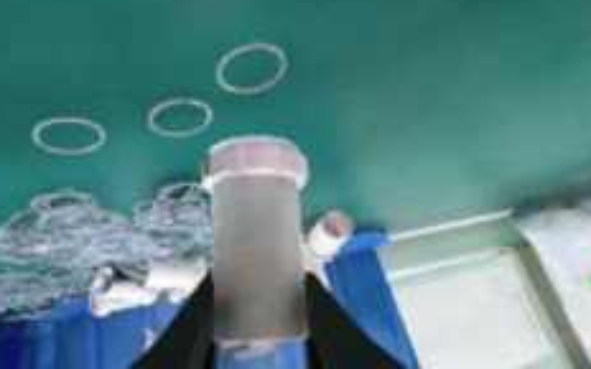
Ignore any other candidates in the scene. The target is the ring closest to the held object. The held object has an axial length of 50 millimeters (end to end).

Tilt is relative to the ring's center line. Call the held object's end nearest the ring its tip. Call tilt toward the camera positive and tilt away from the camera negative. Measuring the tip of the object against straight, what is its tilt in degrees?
+6°
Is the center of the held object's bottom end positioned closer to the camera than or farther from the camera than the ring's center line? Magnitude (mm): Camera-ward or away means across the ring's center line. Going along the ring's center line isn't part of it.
3.1 mm closer
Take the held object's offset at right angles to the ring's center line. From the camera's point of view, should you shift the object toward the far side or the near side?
The far side
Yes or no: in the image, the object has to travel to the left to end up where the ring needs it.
No
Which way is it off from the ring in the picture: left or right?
Left
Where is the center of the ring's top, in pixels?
(251, 71)
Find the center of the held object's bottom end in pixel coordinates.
(253, 152)
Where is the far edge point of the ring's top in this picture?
(256, 92)
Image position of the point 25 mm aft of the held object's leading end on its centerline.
(256, 237)
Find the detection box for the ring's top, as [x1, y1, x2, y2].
[215, 44, 286, 93]
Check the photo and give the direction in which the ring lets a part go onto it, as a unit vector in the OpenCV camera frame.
[-0.21, -0.88, 0.43]
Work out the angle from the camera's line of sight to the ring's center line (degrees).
52
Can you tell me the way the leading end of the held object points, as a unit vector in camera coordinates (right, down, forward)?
[-0.04, -0.95, 0.32]
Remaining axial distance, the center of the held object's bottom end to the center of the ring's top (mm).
31.3 mm
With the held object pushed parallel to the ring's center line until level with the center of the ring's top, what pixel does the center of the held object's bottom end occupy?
(233, 69)
